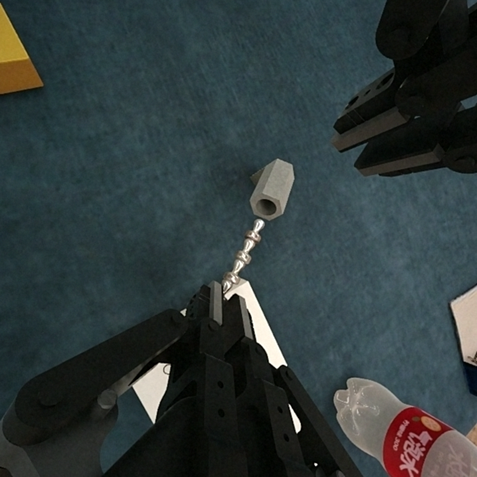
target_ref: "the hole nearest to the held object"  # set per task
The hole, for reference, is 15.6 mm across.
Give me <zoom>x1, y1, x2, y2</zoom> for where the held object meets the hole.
<zoom>210, 180, 310, 280</zoom>
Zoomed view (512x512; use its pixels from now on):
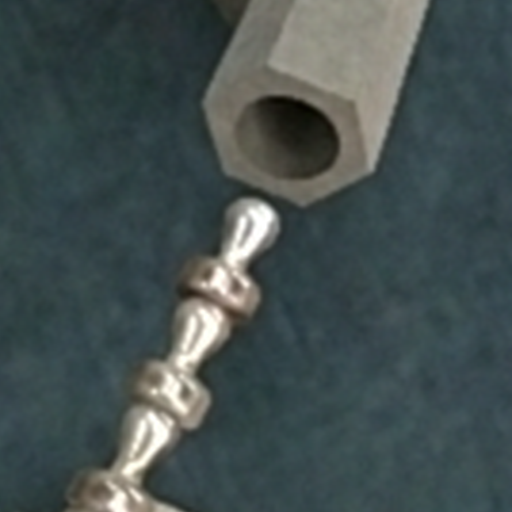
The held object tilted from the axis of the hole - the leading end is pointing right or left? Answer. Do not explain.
Right
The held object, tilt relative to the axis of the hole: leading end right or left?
Right
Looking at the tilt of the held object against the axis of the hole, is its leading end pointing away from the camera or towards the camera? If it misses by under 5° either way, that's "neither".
Towards
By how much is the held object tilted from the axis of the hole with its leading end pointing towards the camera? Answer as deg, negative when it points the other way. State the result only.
+20
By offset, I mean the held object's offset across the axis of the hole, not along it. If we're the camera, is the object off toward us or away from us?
away from us
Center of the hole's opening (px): (286, 139)
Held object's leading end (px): (259, 208)
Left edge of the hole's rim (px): (234, 119)
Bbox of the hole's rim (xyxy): [234, 95, 340, 180]
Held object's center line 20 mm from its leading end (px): (197, 330)
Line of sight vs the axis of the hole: 43°
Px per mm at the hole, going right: 7.1
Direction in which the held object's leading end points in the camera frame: [0.44, -0.84, 0.30]
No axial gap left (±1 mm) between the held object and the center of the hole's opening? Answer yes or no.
No
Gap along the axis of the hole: 9.3 mm
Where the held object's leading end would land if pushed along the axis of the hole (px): (276, 164)
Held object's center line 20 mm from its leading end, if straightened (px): (218, 312)
